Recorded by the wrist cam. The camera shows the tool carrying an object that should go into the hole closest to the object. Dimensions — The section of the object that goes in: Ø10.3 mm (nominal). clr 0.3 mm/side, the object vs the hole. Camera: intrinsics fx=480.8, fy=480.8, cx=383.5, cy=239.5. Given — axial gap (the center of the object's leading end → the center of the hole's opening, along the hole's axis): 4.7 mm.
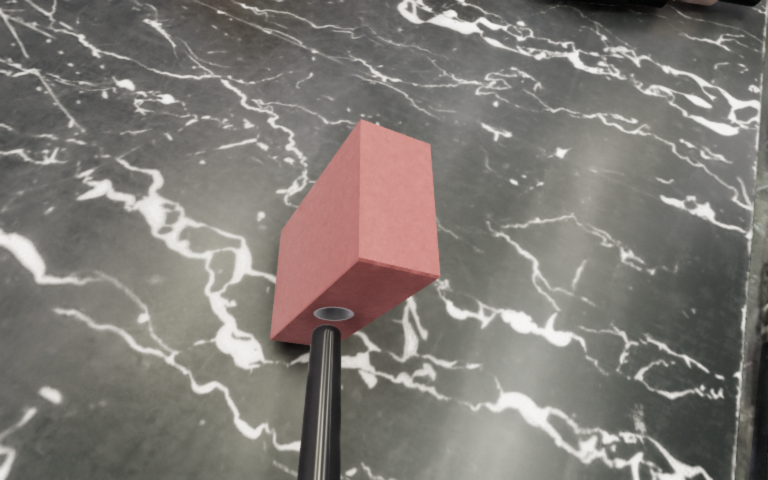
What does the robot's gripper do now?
Tilt the object's rear end 7° away from the viewer, pivoting on its leading end. Move the object 2.0 mm to the right and 2.3 mm away from the viewer. Then guide it straight in.
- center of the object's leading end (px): (326, 326)
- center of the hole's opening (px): (333, 314)
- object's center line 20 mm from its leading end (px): (323, 391)
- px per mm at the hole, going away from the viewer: 1.1
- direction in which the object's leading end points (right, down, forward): [-0.03, -0.81, 0.59]
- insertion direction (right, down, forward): [-0.01, -0.88, 0.48]
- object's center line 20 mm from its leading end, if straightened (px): (323, 393)
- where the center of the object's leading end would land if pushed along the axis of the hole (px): (327, 311)
